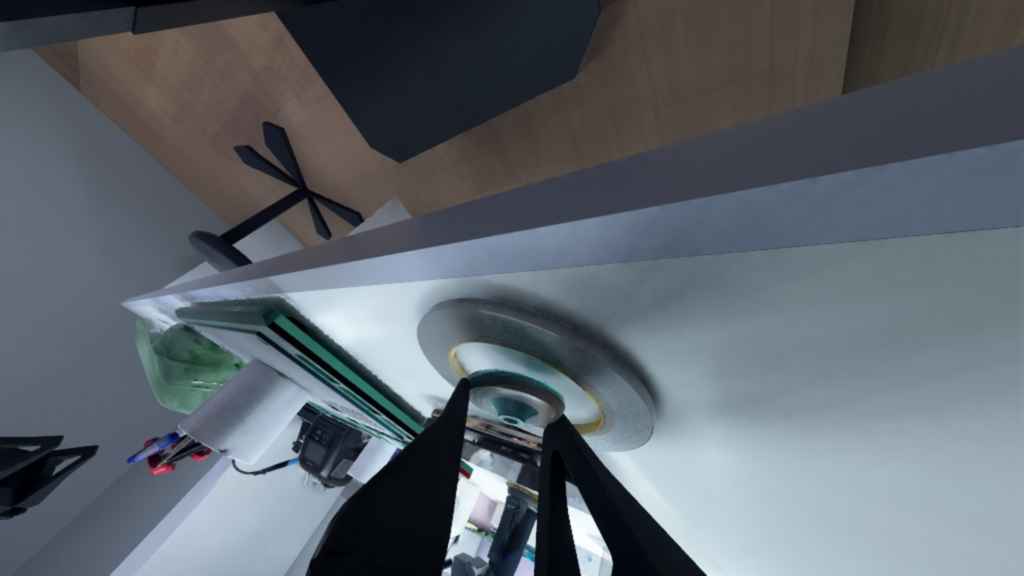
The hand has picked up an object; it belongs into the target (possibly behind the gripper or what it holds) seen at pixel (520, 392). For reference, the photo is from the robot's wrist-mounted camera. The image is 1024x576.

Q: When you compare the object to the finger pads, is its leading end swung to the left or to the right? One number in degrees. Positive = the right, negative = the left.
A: 1.0
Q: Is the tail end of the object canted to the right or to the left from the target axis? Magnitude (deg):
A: 10.7 degrees right
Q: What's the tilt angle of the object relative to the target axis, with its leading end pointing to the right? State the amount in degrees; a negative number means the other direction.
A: -10.7
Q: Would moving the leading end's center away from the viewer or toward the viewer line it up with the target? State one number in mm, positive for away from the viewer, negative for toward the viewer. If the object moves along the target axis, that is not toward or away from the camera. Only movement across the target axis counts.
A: 17.7
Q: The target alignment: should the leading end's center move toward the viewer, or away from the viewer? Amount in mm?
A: 17.7 mm away
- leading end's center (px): [515, 388]
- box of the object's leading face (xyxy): [470, 365, 563, 407]
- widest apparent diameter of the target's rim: 166 px
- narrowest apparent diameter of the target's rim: 61 px
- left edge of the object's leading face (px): [470, 375]
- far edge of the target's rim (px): [510, 414]
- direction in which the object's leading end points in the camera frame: [0.23, -0.75, 0.62]
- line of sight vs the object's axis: 69.0 degrees
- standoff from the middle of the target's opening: 5.9 mm
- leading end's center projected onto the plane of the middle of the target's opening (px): [521, 376]
